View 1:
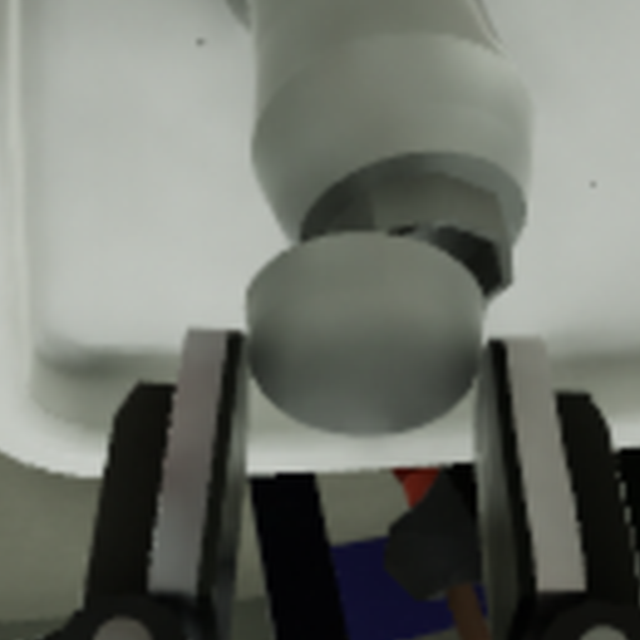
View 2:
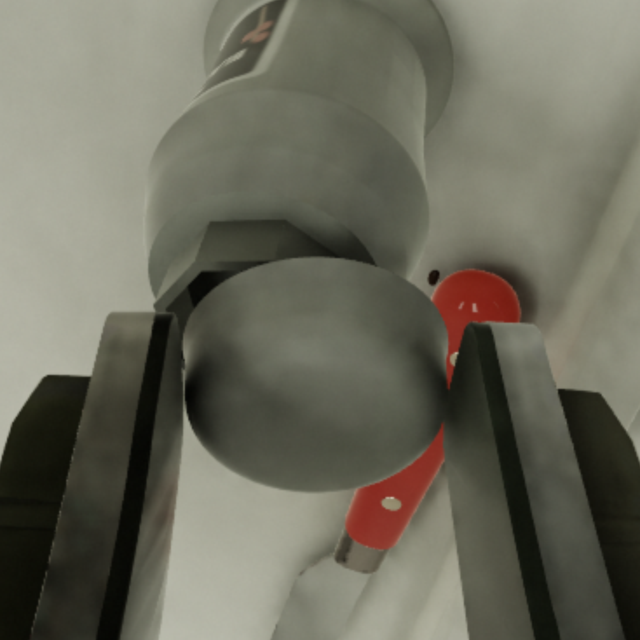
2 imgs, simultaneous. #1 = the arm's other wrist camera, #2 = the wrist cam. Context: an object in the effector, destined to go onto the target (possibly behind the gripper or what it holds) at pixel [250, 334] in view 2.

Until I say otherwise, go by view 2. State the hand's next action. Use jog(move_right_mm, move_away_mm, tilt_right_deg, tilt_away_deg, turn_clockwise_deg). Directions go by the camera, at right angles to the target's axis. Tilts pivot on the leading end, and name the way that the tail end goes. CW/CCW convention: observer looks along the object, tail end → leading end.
jog(-7.6, 3.2, -10, -3, 0)
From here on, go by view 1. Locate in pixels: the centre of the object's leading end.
x=364, y=315
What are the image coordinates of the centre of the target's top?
x=425, y=279
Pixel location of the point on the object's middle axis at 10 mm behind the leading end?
x=364, y=380
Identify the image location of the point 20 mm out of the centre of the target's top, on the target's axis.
x=457, y=415
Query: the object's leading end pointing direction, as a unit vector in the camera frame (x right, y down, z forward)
[-0.04, -0.60, 0.80]
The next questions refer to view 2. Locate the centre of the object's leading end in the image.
x=315, y=351
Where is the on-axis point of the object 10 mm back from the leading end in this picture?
x=316, y=428
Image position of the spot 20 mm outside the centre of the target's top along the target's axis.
x=210, y=479
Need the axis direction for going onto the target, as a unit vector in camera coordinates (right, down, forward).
[0.16, -0.53, 0.83]
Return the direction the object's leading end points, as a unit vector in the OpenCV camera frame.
[0.00, -0.60, 0.80]
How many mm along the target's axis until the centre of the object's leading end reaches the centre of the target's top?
3.2 mm
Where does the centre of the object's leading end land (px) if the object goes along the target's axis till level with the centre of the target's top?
x=319, y=331
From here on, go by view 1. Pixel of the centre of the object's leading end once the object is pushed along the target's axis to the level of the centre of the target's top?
x=361, y=295
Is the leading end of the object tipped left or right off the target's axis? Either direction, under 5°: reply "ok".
right
